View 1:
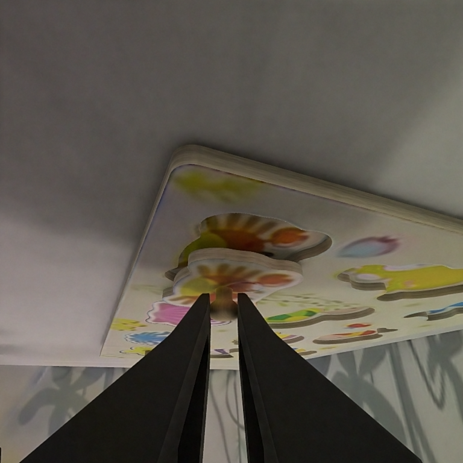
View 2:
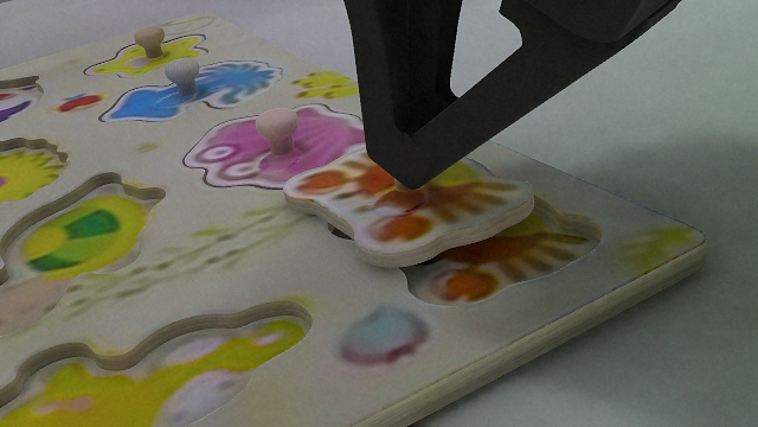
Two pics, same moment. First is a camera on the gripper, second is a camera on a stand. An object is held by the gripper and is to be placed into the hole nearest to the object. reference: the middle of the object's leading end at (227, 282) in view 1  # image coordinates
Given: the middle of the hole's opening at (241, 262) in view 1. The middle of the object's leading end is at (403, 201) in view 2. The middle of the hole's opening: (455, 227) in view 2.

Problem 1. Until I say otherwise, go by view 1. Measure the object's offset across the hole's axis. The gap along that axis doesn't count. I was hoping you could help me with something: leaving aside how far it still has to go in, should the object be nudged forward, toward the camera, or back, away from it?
forward
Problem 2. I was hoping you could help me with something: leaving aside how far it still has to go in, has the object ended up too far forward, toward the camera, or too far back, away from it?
back
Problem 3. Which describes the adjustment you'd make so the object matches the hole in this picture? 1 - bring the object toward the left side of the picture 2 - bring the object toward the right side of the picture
2
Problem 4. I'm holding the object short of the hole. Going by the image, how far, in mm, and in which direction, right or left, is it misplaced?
5 mm, left
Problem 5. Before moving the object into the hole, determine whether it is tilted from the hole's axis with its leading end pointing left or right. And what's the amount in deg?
Right, 1 degree
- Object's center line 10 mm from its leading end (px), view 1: (227, 306)
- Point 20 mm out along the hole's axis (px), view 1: (243, 319)
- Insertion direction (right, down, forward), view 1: [-0.01, -0.87, 0.49]
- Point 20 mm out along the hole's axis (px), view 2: (445, 144)
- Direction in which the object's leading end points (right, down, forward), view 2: [0.15, 0.89, 0.43]
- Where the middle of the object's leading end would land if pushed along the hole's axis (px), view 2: (403, 205)
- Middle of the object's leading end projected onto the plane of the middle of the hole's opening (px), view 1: (227, 279)
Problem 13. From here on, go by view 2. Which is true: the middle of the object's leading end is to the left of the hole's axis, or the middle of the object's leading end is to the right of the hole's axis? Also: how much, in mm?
Left, 11 mm
